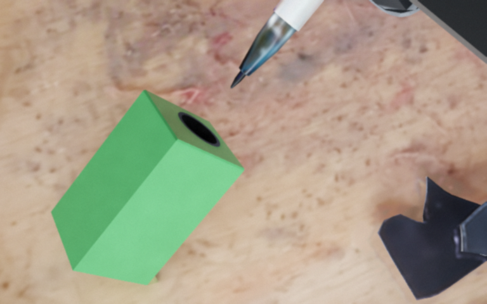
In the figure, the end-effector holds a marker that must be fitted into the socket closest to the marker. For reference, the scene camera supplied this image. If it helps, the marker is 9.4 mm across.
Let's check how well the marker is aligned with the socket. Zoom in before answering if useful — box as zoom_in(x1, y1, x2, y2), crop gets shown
zoom_in(140, 0, 350, 210)
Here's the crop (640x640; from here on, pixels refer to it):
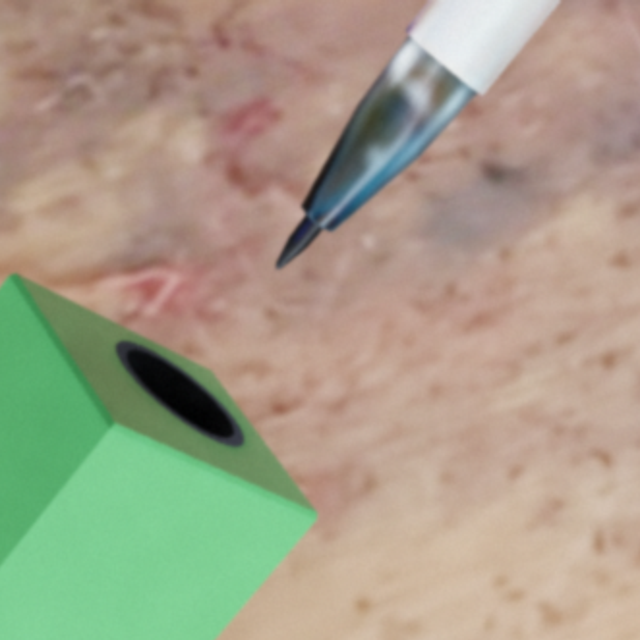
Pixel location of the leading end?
(275, 269)
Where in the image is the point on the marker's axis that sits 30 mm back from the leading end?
(478, 20)
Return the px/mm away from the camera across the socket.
2.6
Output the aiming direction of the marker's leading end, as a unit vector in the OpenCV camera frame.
[-0.63, 0.74, 0.23]
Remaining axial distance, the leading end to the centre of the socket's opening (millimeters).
16.4 mm
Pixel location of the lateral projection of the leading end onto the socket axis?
(282, 267)
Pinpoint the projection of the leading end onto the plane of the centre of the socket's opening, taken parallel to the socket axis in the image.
(172, 398)
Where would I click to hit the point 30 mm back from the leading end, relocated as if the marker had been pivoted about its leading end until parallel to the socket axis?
(477, 19)
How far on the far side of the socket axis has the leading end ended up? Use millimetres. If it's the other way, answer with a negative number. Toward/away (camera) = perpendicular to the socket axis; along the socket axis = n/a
-3.4
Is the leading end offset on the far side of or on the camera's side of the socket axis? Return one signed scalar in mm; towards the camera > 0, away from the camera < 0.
3.4
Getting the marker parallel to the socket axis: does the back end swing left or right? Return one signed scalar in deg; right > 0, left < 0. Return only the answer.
0
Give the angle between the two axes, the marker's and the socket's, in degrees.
1 deg
